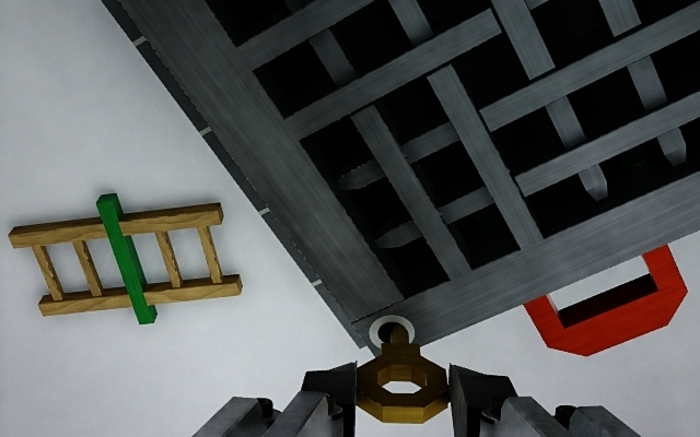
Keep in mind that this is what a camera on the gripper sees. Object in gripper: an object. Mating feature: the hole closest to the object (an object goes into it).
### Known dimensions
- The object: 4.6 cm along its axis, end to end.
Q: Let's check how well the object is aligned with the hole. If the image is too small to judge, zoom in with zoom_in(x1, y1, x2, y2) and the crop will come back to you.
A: zoom_in(320, 290, 440, 410)
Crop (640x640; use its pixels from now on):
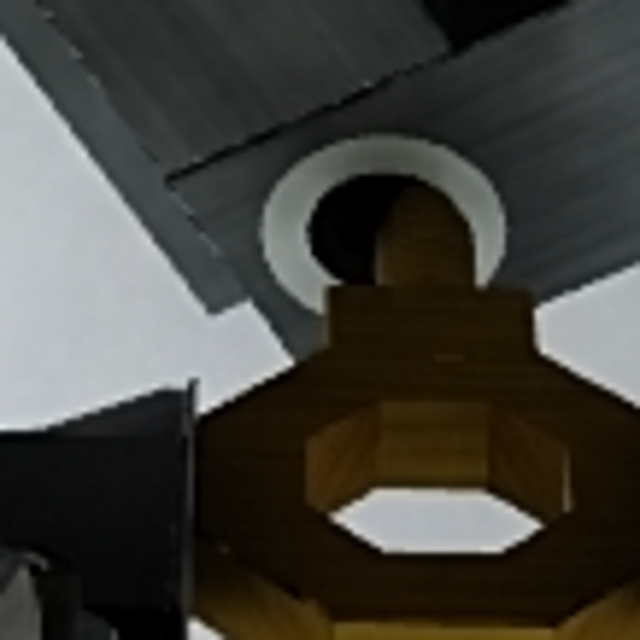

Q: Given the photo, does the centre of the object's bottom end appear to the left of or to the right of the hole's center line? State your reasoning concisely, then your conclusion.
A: Leading end at [422, 207], hole at [383, 232]
Gap along the axis ≈ 1.6 mm
Pushed straight in, it lands at [422, 191]
Its miss has a component of 40.0 px to the right
Scale that way ≈ 16.34 px/mm
Offset = 40.0 / 16.34 = 2.4 mm
Final answer: Right

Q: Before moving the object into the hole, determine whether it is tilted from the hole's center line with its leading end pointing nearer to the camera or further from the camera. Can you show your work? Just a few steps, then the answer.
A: If it were straight, the object would be seen about 38° from end-on
It's seen about 31° from end-on
Its tail end leans 38 - 31 = 7° nearer to the camera, so its leading end points further from the camera
Final answer: Further

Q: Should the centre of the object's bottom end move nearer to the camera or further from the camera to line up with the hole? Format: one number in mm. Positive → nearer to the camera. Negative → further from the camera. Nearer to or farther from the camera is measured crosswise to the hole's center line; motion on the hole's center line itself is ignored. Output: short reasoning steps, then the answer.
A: Leading end at [422, 207], hole at [383, 232]
Gap along the axis ≈ 1.6 mm
Pushed straight in, it lands at [422, 191]
Its miss has a component of 39.2 px nearer to the camera
Scale that way ≈ 12.78 px/mm
Offset = 39.2 / 12.78 = 3.1 mm
Final answer: -3.1

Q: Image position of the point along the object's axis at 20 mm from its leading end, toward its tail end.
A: [430, 390]

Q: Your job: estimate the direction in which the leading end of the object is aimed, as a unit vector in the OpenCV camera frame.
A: [0.04, -0.39, 0.92]
